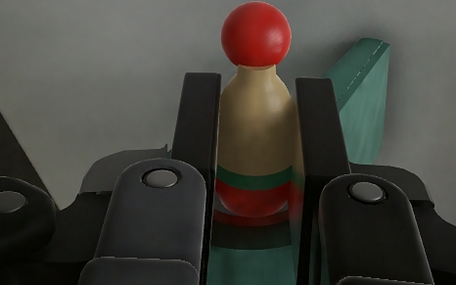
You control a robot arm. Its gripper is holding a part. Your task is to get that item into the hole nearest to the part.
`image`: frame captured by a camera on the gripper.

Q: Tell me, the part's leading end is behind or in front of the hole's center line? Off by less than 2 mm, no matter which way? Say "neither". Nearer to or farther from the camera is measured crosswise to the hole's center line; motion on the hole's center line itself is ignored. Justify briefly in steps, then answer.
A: Leading end at (253,198), hole at (252,180)
Gap along the axis ≈ 0.3 mm
Pushed straight in, it lands at (253,199)
Its miss has a component of 19.9 px toward the viewer
Scale that way ≈ 3.24 px/mm
Offset = 19.9 / 3.24 = 6.1 mm
Answer: In front
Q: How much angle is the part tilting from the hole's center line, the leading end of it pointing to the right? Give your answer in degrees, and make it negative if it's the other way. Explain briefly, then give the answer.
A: Leading end at (253,198)
30 mm back along its center line: (256,55)
If it were straight, that would be at (252,55)
The difference has a component of 4.6 px to the right
At about 5.93 px/mm, that's 4.6 / 5.93 = 0.8 mm
Its back end leans asin(0.8 / 30) = 2° that way, so its leading end points to the left
Answer: -2
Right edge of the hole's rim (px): (309,179)
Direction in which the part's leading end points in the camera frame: [-0.03, 0.89, 0.46]
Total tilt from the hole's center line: 1 deg
